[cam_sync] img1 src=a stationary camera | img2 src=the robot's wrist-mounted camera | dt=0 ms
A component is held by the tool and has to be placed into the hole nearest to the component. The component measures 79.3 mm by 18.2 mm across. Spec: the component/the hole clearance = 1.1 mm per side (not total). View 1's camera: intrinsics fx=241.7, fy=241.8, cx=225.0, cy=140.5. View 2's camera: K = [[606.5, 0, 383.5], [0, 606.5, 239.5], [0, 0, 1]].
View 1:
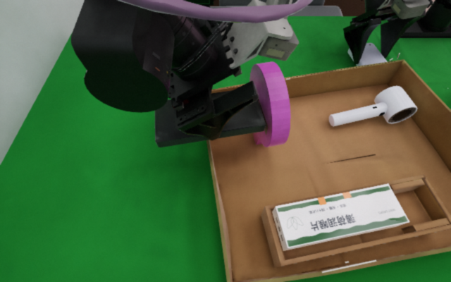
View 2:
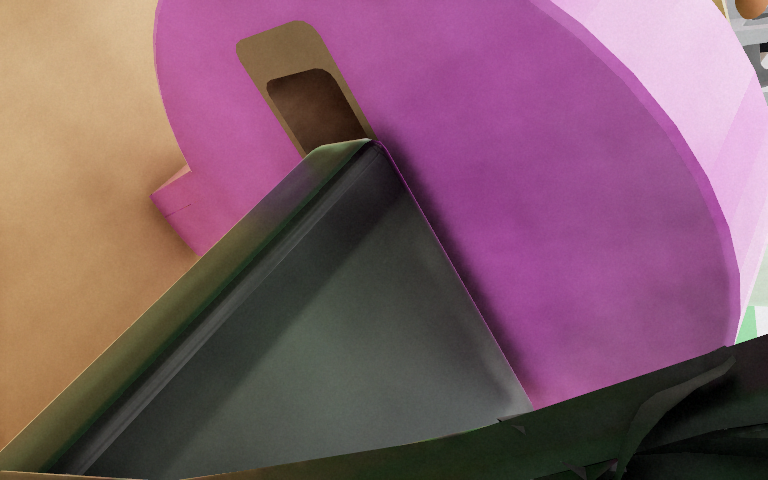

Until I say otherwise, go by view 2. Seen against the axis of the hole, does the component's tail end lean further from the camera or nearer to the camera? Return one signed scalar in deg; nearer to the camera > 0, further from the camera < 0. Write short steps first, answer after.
If it were straight, the component would be seen about 60° from end-on
It's seen about 59° from end-on
Its tail end leans 60 - 59 = 1° nearer to the camera, so its leading end points further from the camera
Answer: 1

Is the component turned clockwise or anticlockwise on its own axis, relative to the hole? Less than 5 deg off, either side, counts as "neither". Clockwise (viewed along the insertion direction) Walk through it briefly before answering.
Across its leading end, its midline runs from x=350, y=137 to x=509, y=402
Matched to the hole, that would run from x=355, y=137 to x=504, y=401
So it's rolled about 2° anticlockwise
Answer: neither
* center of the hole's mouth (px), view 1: x=259, y=106
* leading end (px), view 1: x=259, y=108
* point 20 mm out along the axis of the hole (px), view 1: x=247, y=108
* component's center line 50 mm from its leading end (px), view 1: x=228, y=113
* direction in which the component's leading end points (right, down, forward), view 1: [0.99, -0.16, 0.07]
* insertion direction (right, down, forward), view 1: [0.98, -0.17, 0.07]
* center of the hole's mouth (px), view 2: x=390, y=238
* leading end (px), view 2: x=441, y=288
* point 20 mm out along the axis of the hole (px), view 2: x=337, y=304
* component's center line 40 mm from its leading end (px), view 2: x=329, y=446
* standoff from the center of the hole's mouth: 3.2 mm
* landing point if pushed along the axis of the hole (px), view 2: x=448, y=278
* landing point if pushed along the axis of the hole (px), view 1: x=261, y=108
